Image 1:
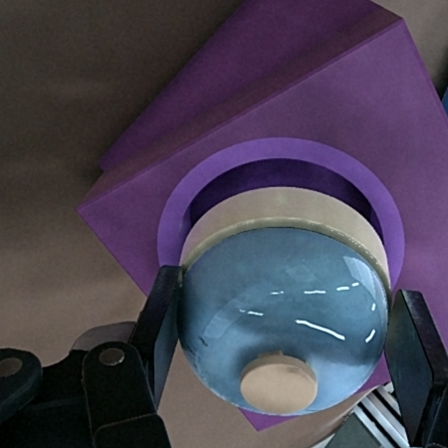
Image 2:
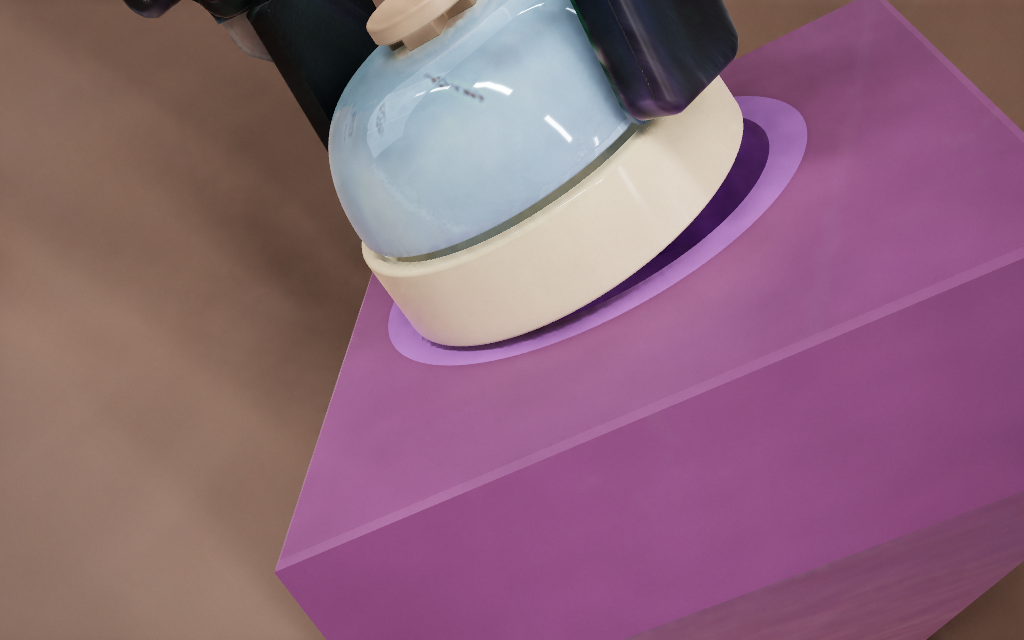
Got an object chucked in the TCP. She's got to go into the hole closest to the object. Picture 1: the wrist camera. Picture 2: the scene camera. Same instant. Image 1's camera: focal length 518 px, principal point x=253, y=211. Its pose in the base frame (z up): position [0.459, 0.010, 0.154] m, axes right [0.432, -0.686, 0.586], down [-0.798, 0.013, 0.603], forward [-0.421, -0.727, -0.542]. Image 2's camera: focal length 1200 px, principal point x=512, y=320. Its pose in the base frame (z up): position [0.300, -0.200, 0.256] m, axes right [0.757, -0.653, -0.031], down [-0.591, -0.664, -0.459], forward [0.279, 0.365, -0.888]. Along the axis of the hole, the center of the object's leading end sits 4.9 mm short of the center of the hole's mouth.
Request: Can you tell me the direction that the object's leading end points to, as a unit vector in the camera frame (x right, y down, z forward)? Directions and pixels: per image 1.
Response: [0.07, -0.55, 0.83]
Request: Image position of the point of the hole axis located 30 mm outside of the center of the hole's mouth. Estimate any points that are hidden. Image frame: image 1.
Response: x=279, y=311
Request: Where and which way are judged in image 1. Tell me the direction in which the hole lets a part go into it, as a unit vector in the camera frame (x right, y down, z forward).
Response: [0.05, -0.45, 0.89]
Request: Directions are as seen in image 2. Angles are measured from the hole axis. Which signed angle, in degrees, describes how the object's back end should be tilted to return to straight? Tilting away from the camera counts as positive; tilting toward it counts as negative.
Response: +4°
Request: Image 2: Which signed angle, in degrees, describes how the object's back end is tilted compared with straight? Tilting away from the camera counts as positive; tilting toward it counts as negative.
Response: -4°
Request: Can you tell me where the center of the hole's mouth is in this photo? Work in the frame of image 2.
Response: x=586, y=219
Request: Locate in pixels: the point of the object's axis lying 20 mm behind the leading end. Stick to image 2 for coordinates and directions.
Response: x=504, y=118
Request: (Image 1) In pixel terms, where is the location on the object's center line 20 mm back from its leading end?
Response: x=280, y=318
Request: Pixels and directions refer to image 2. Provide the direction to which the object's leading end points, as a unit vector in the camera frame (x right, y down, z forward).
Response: [0.54, 0.71, 0.45]
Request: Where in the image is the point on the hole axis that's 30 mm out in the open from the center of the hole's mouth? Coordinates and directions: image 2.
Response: x=506, y=71
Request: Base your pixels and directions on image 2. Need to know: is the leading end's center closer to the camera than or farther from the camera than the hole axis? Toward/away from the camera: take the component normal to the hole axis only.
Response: closer
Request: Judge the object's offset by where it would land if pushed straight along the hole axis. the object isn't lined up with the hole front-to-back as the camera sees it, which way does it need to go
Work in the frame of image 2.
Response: back, away from the camera
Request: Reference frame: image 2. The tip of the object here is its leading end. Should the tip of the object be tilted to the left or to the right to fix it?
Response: The tip should be tilted to the left.
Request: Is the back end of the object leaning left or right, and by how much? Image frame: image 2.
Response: Left, 6°
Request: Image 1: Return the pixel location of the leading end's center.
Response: x=282, y=274
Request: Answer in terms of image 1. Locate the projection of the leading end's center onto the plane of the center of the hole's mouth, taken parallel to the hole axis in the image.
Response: x=282, y=266
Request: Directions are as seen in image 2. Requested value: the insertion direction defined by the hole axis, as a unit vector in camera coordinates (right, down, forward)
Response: [0.47, 0.79, 0.39]
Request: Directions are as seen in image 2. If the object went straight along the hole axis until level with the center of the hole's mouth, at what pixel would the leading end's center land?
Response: x=580, y=232
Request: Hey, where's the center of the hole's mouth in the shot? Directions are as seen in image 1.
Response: x=279, y=255
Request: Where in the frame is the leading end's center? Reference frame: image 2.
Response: x=568, y=209
